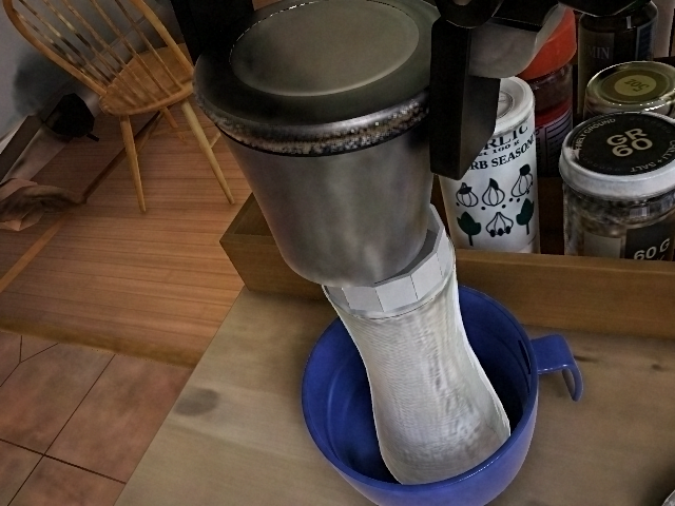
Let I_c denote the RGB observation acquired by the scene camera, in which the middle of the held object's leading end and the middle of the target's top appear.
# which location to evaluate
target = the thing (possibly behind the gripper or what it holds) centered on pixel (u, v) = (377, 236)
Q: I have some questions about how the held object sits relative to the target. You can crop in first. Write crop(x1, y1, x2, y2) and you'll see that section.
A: crop(120, 10, 530, 420)
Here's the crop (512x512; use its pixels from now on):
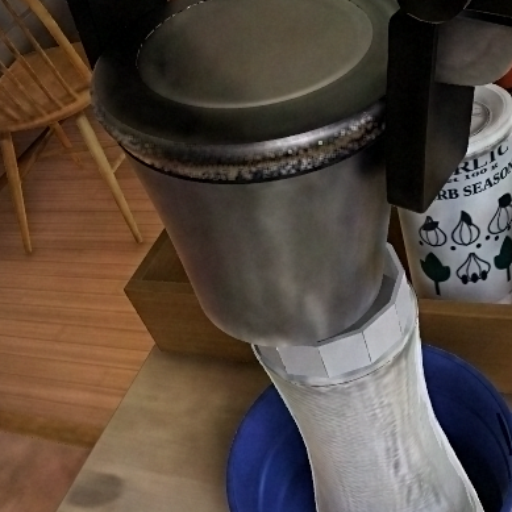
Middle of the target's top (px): x=320, y=283
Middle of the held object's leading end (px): x=288, y=273
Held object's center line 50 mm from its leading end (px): x=262, y=103
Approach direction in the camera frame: [0.28, 0.68, 0.67]
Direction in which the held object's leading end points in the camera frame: [0.12, 0.66, 0.74]
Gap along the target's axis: 7.6 mm
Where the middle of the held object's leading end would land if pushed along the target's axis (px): x=296, y=294
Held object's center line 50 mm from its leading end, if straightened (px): x=224, y=101
